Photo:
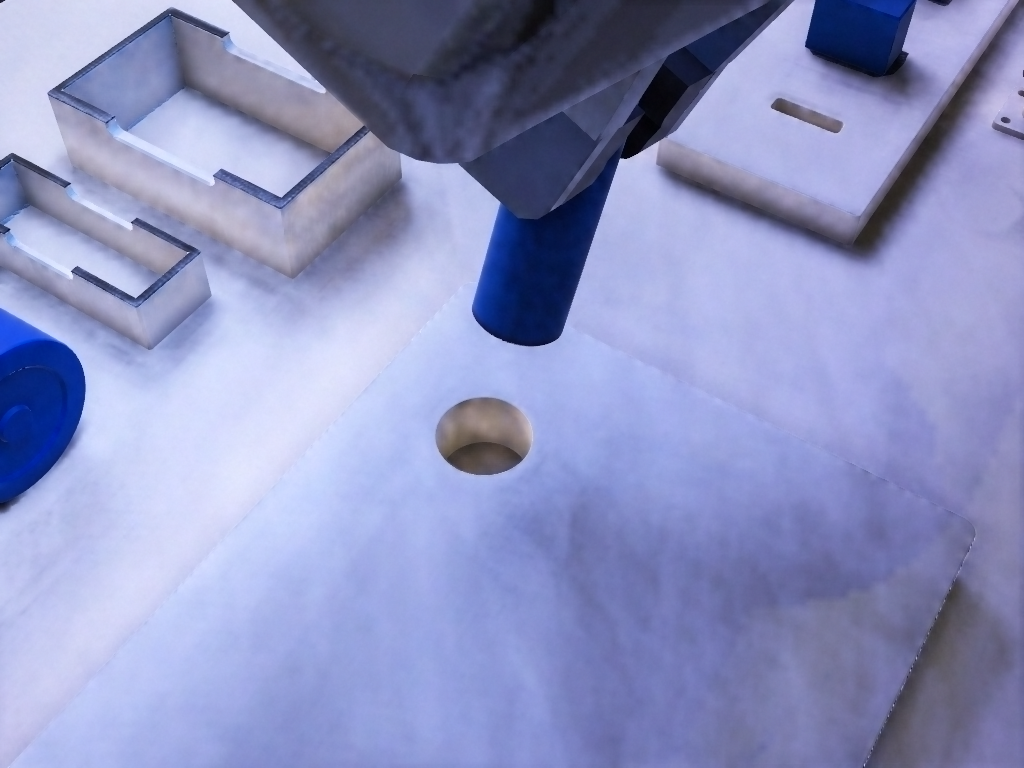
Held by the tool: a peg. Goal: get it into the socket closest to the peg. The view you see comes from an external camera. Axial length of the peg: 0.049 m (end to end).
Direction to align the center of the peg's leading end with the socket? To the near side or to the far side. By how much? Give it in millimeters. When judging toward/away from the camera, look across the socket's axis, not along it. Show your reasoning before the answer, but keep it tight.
Bottom at (516, 319), socket at (484, 435)
Gap along the axis ≈ 24.6 mm
Pushed straight in, it lands at (514, 410)
Its miss has a component of 24.8 px to the far side
Scale that way ≈ 4.41 px/mm
Offset = 24.8 / 4.41 = 5.6 mm
=> 5.6 mm to the near side
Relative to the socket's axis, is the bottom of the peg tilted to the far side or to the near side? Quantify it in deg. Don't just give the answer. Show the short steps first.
Bottom at (516, 319)
20 mm back along its center line: (547, 217)
If it were straight, that would be at (519, 232)
The difference has a component of 20.2 px to the far side
At about 4.46 px/mm, that's 20.2 / 4.46 = 4.5 mm
Its top leans asin(4.5 / 20) = 13° that way, so its bottom points to the near side
=> 13° to the near side
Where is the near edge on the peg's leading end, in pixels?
(519, 347)
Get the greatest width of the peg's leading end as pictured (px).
94
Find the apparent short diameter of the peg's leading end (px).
51
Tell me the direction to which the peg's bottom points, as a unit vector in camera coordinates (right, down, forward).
[-0.24, 0.77, 0.59]
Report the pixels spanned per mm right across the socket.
5.6
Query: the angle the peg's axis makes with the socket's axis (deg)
19
